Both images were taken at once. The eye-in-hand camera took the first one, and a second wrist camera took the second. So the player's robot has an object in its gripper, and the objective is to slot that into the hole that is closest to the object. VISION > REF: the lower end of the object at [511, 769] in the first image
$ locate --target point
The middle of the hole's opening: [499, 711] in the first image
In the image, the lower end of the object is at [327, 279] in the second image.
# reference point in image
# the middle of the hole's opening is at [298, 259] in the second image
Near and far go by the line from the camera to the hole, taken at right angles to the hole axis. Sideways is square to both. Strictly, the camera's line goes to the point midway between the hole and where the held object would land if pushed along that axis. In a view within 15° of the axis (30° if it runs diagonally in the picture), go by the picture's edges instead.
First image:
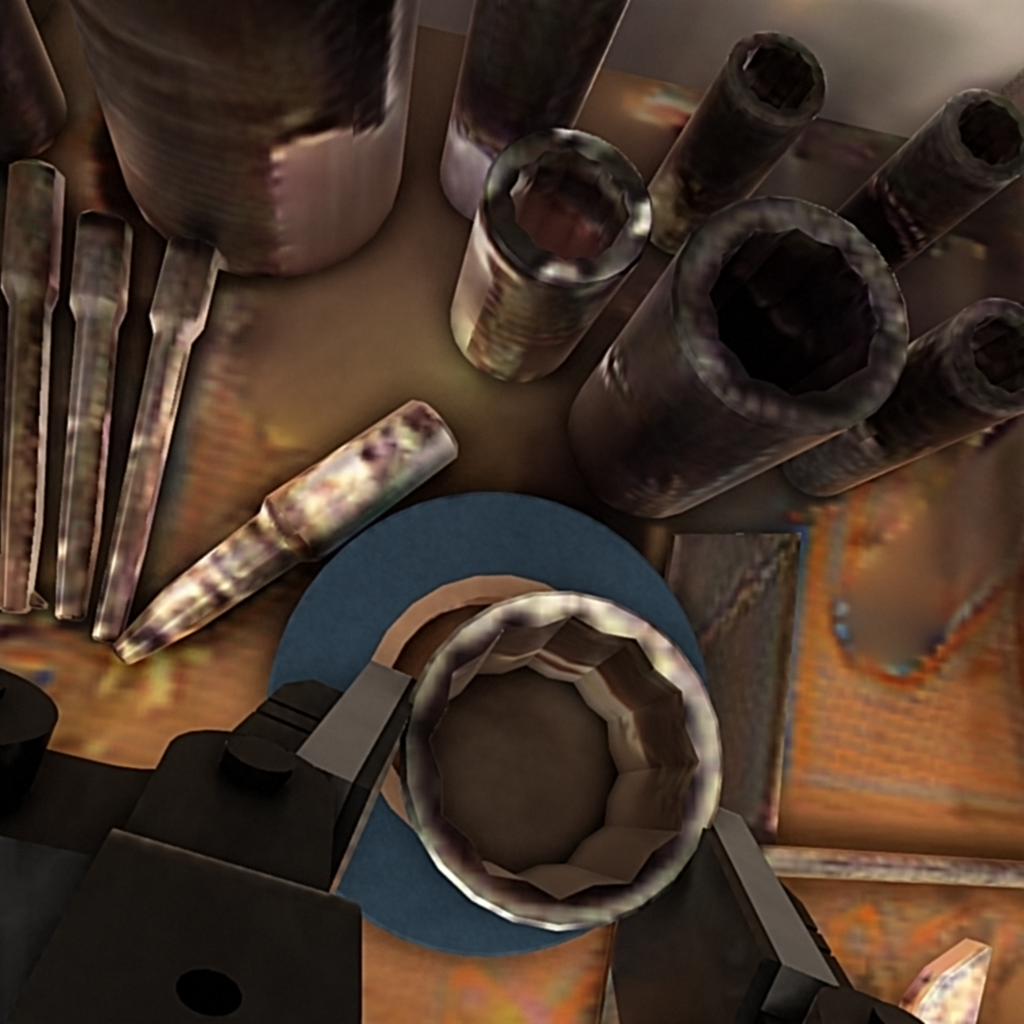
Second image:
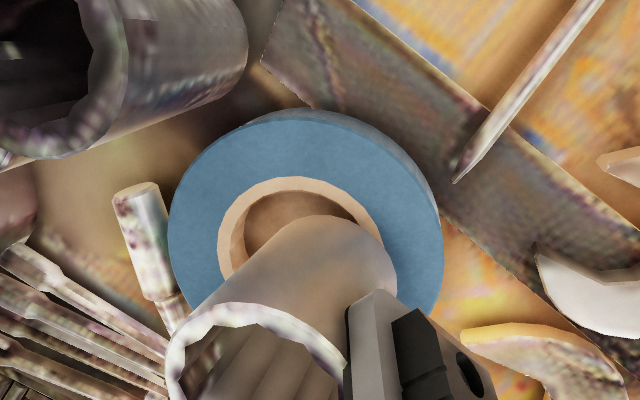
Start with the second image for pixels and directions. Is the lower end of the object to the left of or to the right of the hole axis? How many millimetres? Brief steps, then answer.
Leading end at [327, 279], hole at [298, 259]
Gap along the axis ≈ 3.8 mm
Pushed straight in, it lands at [330, 272]
Its miss has a component of 34.1 px right
Scale that way ≈ 4.16 px/mm
Offset = 34.1 / 4.16 = 8.2 mm
So: Right, 8.2 mm
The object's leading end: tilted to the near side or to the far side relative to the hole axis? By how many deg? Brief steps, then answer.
Leading end at [327, 279]
30 mm back along its center line: [282, 360]
If it were straight, that would be at [300, 361]
The difference has a component of 6.3 px to the far side
At about 4.65 px/mm, that's 6.3 / 4.65 = 1.4 mm
Its tail end leans asin(1.4 / 30) = 3° that way, so its leading end points to the near side
So: Near side, 3°
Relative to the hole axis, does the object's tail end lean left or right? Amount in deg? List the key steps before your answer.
Leading end at [327, 279]
30 mm back along its center line: [282, 360]
If it were straight, that would be at [300, 361]
The difference has a component of 17.7 px left
At about 5.75 px/mm, that's 17.7 / 5.75 = 3.1 mm
Its tail end leans asin(3.1 / 30) = 6° that way, so its leading end points right
So: Left, 6°
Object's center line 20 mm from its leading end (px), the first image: [534, 761]
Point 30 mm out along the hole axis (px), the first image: [546, 710]
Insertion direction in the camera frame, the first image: [-0.20, 0.21, 0.96]
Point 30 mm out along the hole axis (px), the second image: [263, 330]
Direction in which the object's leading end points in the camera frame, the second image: [0.28, -0.32, 0.91]
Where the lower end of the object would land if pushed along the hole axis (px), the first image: [506, 768]
